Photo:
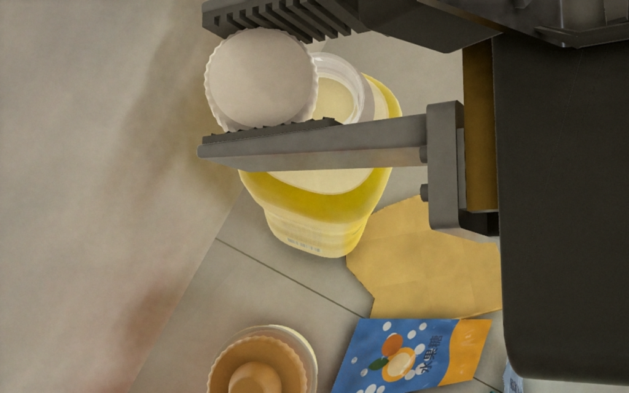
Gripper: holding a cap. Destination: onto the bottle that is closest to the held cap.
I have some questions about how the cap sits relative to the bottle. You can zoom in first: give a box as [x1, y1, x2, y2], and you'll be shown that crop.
[120, 0, 450, 330]
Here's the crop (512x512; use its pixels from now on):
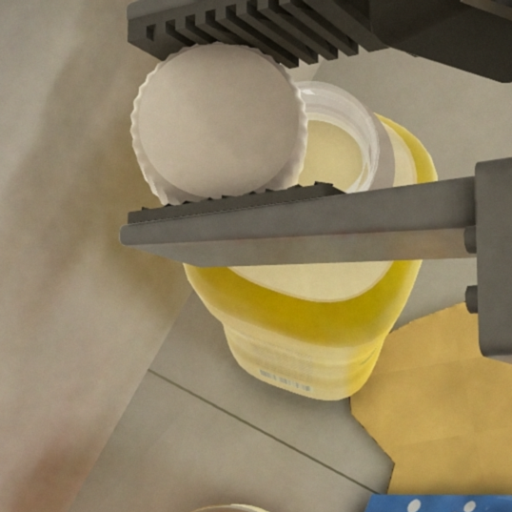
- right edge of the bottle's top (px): (376, 135)
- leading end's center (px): (222, 148)
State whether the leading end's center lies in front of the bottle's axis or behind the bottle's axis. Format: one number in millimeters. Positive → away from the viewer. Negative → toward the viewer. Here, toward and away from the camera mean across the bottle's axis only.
0.0
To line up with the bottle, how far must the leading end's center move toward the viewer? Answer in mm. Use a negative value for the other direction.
0.0
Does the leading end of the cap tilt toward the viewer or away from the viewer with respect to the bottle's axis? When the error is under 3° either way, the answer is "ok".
ok
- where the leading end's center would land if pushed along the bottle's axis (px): (224, 156)
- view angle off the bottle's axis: 19°
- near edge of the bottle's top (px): (318, 209)
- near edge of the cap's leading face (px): (232, 229)
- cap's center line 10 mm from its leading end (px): (220, 130)
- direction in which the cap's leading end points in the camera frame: [-0.03, 0.16, 0.99]
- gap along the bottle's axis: 4.4 mm
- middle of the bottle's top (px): (309, 144)
